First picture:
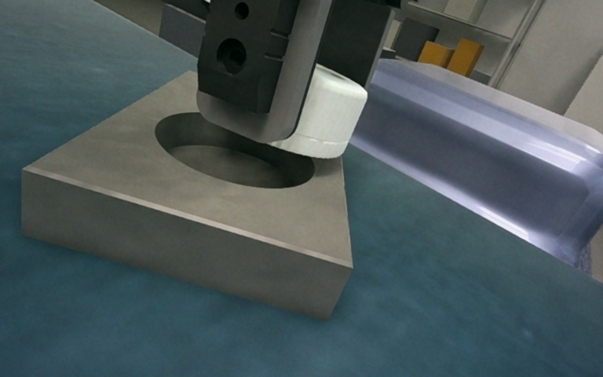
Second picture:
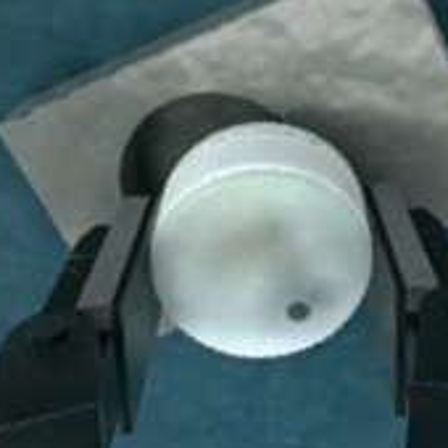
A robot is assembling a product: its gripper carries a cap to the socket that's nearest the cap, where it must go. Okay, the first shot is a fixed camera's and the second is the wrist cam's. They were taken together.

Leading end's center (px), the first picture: (274, 124)
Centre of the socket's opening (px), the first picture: (239, 145)
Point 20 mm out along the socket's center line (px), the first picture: (259, 71)
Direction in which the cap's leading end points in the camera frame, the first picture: [-0.37, 0.86, 0.35]
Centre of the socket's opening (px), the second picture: (216, 184)
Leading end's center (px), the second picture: (262, 211)
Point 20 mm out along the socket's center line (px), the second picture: (197, 240)
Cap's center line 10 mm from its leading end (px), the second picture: (262, 242)
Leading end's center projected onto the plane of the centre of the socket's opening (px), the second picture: (265, 196)
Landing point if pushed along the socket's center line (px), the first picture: (268, 143)

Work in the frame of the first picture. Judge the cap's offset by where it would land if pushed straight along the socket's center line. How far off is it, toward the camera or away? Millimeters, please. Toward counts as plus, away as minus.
-8 mm

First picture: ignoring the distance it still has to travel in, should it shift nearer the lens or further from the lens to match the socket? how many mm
nearer the lens, 8 mm

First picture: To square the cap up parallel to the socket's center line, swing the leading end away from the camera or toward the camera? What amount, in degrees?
4° away

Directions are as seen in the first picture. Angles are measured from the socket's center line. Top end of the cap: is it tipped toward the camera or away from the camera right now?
away
